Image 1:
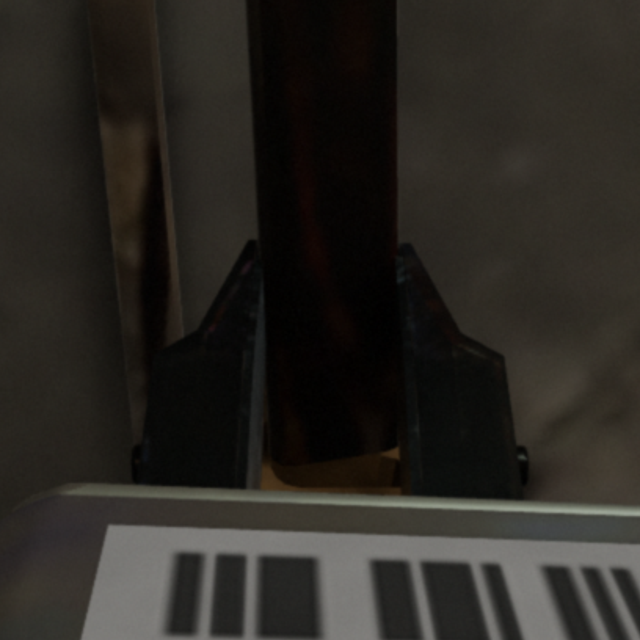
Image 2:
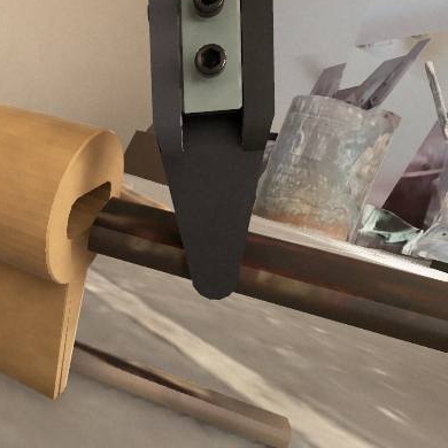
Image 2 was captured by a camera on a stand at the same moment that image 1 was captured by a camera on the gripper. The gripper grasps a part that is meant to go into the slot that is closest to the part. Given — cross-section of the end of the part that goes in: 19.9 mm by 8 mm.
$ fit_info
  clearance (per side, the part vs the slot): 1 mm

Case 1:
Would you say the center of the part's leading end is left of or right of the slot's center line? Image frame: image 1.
Left
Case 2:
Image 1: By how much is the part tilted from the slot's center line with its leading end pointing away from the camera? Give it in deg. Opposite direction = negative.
3
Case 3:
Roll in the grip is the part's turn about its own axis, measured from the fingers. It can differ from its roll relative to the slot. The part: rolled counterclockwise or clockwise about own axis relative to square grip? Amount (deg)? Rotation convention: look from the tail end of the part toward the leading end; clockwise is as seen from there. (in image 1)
Counterclockwise, 17°
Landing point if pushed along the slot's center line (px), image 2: [90, 218]
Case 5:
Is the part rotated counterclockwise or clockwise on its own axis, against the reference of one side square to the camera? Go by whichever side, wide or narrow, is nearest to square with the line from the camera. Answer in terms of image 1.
Counterclockwise
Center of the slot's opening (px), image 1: [342, 471]
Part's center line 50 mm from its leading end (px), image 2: [329, 283]
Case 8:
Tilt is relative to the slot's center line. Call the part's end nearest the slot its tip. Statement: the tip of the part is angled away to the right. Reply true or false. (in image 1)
true
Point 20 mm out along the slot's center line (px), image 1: [363, 350]
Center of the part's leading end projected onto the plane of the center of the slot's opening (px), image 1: [331, 462]
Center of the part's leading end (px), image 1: [334, 447]
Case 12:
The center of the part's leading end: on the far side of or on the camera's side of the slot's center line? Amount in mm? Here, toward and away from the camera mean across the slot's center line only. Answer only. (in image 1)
Far side, 2.2 mm
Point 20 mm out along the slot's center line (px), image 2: [173, 236]
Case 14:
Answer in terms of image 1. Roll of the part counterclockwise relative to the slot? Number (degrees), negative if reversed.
1
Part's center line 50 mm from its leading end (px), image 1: [326, 121]
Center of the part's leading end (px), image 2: [101, 221]
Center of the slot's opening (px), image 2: [90, 209]
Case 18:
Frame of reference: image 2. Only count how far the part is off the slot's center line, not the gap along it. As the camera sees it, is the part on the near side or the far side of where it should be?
the far side
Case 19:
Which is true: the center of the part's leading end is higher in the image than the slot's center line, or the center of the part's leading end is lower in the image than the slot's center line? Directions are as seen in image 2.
Lower
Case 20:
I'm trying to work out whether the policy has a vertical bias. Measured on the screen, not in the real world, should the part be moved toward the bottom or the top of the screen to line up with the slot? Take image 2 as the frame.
Top
